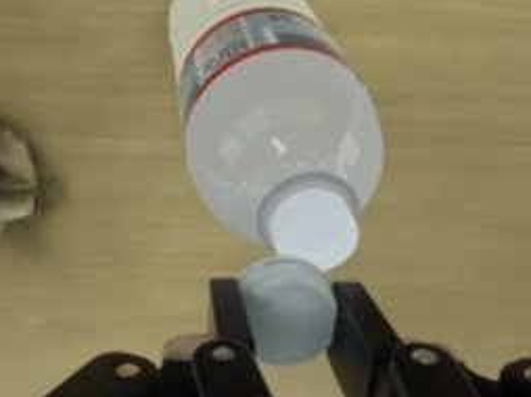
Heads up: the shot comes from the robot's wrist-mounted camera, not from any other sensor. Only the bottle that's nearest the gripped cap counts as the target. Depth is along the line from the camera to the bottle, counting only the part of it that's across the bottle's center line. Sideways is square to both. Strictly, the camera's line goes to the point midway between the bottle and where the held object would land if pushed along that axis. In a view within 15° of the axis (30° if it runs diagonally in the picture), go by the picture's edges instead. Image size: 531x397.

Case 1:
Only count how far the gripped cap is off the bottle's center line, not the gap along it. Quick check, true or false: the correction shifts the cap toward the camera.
True
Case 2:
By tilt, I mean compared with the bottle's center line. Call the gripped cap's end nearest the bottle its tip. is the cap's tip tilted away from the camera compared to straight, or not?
yes
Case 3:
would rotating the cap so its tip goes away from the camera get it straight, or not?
no
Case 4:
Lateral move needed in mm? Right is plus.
14.1 mm
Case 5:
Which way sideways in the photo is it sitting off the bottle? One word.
left
